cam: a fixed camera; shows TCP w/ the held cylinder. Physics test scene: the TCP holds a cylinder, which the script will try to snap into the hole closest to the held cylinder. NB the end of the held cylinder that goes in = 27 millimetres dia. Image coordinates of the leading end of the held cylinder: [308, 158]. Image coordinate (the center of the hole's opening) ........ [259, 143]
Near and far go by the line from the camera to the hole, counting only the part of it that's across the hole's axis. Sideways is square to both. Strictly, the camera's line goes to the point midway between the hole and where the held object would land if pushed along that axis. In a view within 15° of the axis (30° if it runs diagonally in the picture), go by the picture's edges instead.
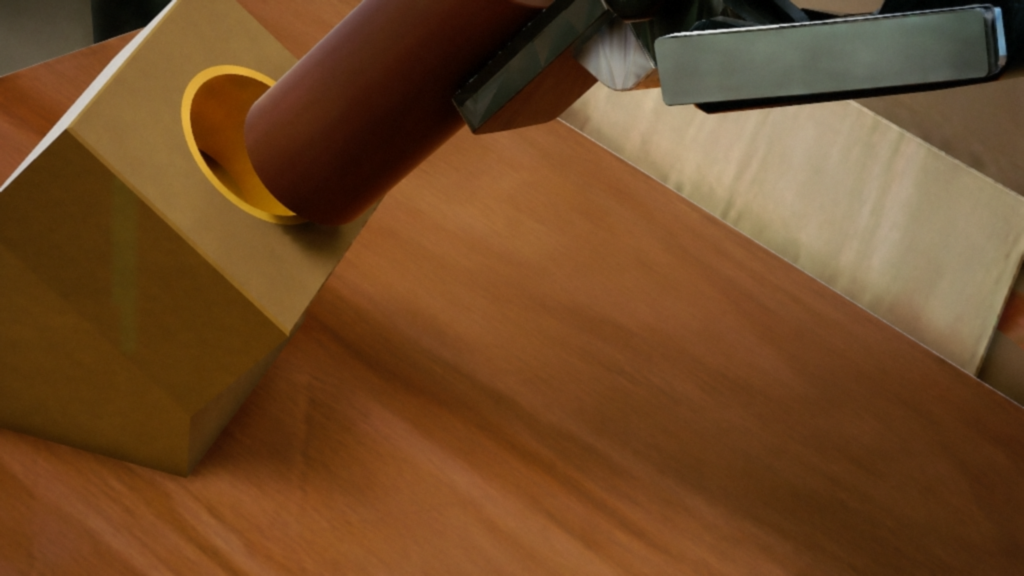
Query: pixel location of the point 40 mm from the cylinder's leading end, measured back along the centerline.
[443, 37]
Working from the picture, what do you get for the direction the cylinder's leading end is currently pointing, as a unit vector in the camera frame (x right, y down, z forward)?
[-0.61, 0.48, 0.64]
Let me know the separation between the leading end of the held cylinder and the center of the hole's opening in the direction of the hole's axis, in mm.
6.7 mm
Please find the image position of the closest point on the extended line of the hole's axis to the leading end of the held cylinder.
[281, 124]
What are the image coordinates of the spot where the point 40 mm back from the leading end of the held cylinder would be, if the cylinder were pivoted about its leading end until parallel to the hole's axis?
[447, 36]
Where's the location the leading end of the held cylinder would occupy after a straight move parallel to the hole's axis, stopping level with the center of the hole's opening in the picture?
[286, 178]
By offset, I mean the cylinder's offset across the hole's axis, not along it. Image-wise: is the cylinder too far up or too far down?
Too far down
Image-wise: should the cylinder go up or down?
Up
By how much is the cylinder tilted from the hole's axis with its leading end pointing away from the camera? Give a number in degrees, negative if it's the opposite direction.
1
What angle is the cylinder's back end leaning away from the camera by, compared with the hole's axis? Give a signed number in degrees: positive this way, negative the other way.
-1
